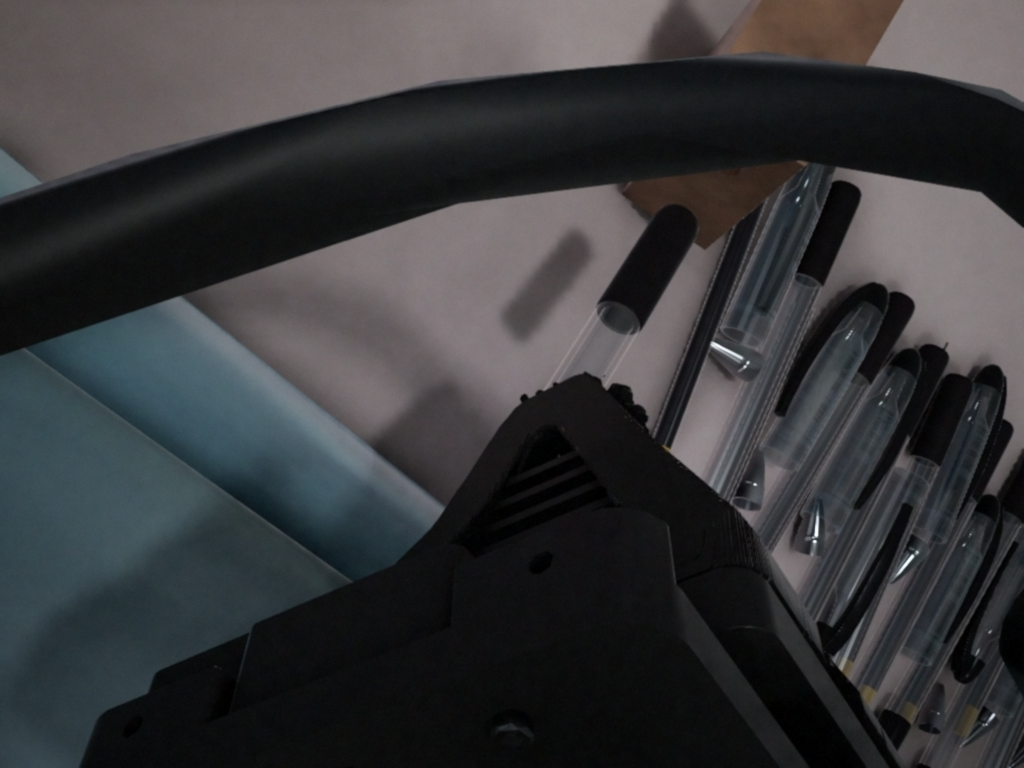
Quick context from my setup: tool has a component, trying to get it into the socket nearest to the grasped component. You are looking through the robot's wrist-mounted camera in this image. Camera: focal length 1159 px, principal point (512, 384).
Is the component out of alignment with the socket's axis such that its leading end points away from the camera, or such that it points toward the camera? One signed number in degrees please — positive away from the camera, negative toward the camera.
16

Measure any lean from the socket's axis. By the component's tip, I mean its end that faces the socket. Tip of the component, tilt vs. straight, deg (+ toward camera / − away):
-16°
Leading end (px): (679, 219)
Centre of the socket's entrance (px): (718, 159)
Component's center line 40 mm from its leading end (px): (591, 361)
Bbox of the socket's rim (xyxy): [695, 142, 741, 175]
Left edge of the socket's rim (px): (696, 145)
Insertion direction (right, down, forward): [0.52, -0.82, 0.24]
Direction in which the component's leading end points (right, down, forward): [0.47, -0.72, 0.51]
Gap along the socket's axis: 15.9 mm
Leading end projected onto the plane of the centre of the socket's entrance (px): (717, 157)
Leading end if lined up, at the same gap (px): (680, 220)
